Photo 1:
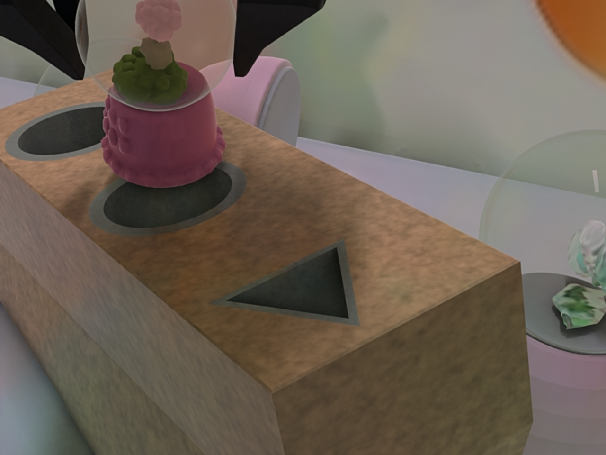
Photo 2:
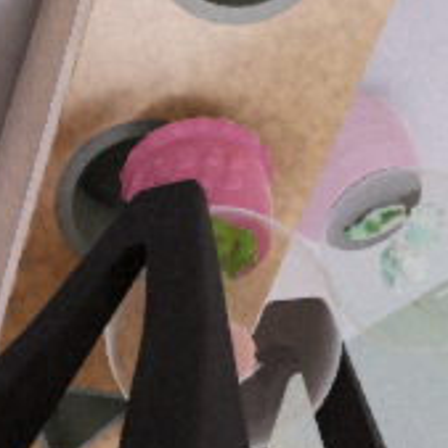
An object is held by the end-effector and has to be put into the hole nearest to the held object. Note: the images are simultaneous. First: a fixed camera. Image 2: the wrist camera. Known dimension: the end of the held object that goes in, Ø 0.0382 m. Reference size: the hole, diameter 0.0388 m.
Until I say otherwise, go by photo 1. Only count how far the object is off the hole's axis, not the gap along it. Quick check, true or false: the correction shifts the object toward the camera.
True

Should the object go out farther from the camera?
No

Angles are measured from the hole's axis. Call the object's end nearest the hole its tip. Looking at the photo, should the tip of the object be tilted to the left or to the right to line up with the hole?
To the right.

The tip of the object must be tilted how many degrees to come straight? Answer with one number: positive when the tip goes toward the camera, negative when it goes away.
+16°

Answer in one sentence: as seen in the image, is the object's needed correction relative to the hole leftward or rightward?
Its needed correction is leftward.

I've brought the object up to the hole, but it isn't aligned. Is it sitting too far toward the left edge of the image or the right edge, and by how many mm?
The right edge, 2.0 mm

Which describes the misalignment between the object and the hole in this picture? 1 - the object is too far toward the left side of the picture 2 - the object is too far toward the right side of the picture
2
